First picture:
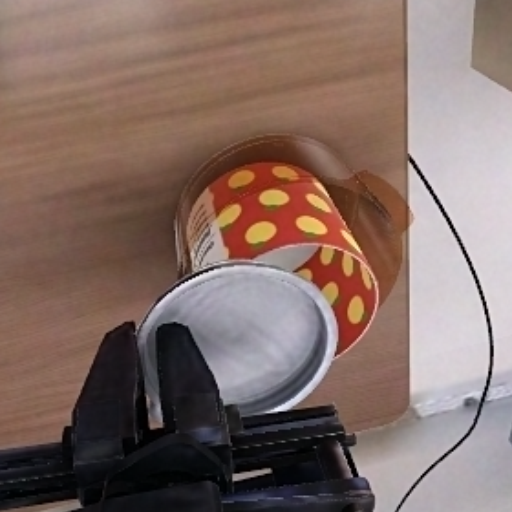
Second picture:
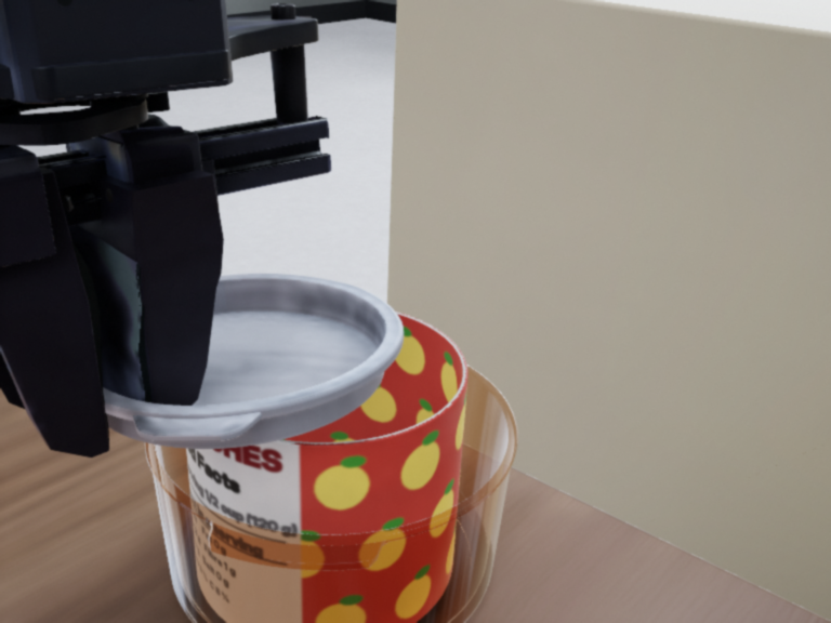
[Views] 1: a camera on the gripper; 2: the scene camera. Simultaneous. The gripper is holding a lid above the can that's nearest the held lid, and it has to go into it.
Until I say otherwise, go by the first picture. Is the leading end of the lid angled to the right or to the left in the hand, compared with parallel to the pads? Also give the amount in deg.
0 deg
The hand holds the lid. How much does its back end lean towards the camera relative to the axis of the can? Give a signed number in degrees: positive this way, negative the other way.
5
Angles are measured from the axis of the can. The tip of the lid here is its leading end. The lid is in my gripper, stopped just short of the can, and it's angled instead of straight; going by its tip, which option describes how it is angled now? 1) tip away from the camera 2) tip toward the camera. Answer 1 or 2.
1
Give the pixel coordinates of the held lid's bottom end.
(233, 332)
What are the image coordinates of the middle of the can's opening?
(292, 314)
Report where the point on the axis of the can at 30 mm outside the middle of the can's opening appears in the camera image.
(318, 384)
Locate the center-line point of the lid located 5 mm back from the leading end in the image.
(235, 343)
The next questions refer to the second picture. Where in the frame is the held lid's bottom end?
(237, 373)
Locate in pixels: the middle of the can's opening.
(326, 363)
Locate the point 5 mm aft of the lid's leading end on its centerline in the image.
(235, 350)
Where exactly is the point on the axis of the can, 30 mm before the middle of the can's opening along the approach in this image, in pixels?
(326, 235)
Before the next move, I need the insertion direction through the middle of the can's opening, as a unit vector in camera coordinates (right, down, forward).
[-0.04, 0.90, 0.44]
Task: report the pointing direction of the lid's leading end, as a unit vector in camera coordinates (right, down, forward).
[0.01, 0.92, 0.39]
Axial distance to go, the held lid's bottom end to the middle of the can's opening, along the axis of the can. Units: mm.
5 mm
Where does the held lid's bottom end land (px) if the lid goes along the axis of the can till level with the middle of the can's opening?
(238, 395)
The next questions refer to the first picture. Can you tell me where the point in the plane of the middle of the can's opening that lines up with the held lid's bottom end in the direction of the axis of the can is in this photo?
(230, 321)
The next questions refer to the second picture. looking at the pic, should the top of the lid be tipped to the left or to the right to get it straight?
right
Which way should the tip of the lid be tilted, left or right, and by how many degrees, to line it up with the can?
Left, 3 degrees
